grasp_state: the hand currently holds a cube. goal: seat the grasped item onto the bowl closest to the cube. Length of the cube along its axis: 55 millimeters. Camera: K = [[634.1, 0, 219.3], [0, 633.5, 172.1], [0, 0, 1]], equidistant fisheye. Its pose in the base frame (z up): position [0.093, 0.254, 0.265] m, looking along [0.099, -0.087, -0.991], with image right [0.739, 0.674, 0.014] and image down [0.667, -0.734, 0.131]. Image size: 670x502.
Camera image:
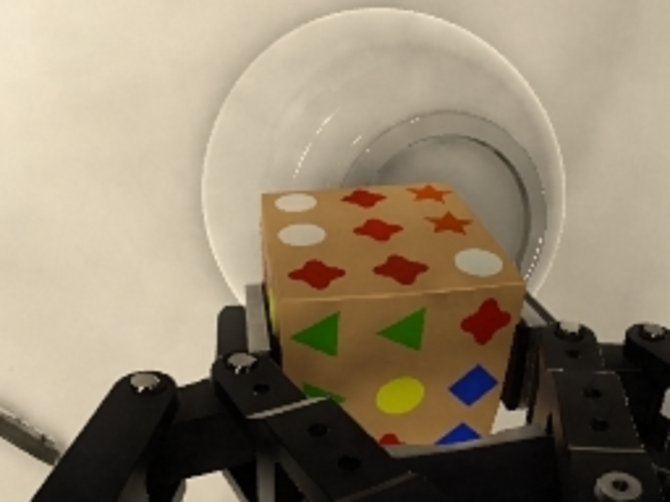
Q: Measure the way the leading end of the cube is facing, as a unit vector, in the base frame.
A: [-0.16, 0.19, -0.97]
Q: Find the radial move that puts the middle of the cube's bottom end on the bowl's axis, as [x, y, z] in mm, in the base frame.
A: [17.0, 28.1, 0.0]
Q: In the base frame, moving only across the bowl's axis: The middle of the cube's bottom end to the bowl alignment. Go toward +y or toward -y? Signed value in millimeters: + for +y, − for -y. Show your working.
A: Move to the right ≈ 31.5 mm, along [0.74, 0.67, 0.00]
Move toward the bottom of the picture ≈ -9.3 mm, along [0.67, -0.74, 0.00]
y: 31.5 × 0.67 + -9.3 × -0.74 = 28.0 mm
=> 28.0
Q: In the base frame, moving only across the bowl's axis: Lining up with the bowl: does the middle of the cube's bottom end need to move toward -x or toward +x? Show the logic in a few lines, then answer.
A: Move to the right ≈ 31.5 mm, along [0.74, 0.67, 0.00]
Move toward the bottom of the picture ≈ -9.3 mm, along [0.67, -0.74, 0.00]
x: 31.5 × 0.74 + -9.3 × 0.67 = 17.1 mm
=> +x
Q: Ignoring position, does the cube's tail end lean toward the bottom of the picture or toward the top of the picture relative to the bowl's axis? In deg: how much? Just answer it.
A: Down, 15°
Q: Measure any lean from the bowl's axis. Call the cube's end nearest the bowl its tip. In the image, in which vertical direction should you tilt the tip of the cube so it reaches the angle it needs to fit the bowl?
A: Down
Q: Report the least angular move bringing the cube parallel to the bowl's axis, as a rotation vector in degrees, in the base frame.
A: [-11, -9, 0]
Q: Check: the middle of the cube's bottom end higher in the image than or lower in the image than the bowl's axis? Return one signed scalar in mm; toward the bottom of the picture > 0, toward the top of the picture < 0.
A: 9.3
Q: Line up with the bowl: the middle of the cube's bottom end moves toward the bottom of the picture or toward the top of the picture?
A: Up
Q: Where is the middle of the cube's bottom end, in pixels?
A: (353, 270)
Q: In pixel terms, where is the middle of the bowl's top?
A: (443, 229)
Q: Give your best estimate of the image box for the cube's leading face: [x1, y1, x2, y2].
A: [259, 179, 448, 349]
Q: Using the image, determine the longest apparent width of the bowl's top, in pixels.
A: 187 px
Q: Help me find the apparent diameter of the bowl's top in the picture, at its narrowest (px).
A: 165 px
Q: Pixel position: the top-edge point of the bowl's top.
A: (448, 134)
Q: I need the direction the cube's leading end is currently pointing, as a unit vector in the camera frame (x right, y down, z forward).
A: [0.00, -0.38, 0.93]
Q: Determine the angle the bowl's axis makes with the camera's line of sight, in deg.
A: 25°
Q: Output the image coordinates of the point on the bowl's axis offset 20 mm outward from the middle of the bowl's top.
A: (467, 244)
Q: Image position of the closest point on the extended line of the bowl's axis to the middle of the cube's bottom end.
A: (455, 236)
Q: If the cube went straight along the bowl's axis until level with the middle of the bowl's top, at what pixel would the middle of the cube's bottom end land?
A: (346, 260)
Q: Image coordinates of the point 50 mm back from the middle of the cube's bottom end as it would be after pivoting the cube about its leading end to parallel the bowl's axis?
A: (402, 333)
